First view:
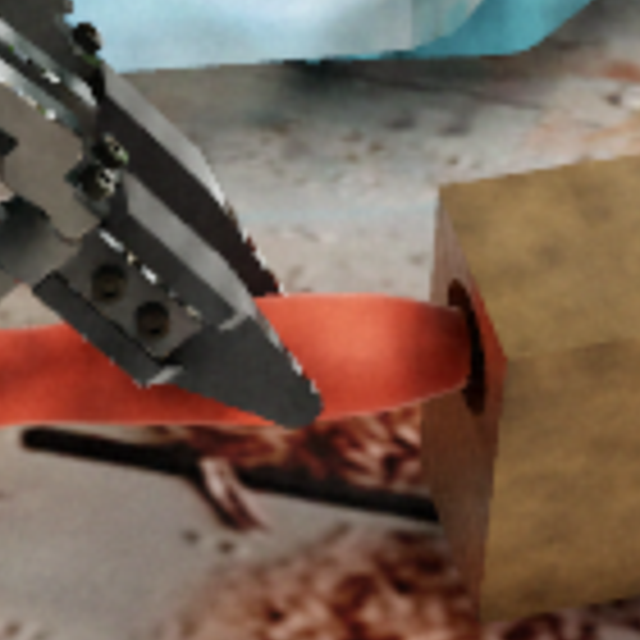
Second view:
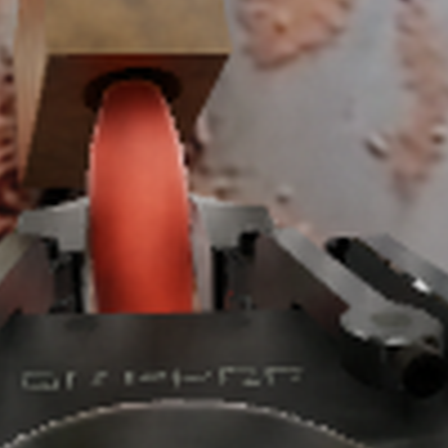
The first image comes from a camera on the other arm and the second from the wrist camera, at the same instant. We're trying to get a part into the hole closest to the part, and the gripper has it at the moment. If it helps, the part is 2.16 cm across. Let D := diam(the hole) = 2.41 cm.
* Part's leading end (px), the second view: (132, 95)
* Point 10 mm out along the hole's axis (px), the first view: (410, 357)
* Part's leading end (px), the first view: (459, 347)
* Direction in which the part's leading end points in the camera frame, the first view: [0.98, -0.06, 0.19]
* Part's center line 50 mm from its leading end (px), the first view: (171, 366)
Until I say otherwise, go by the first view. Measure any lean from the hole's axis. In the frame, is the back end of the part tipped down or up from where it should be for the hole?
up
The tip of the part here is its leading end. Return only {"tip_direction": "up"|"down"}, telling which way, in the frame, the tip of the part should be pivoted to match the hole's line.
{"tip_direction": "up"}
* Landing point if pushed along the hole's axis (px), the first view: (466, 346)
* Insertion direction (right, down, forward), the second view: [-0.07, -0.85, 0.51]
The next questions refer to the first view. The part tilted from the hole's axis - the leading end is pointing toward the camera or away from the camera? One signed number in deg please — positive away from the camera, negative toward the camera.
0
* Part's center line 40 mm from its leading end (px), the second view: (141, 255)
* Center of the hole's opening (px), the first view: (466, 347)
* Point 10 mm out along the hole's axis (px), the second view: (136, 130)
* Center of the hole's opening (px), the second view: (131, 92)
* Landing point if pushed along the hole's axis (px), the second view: (132, 91)
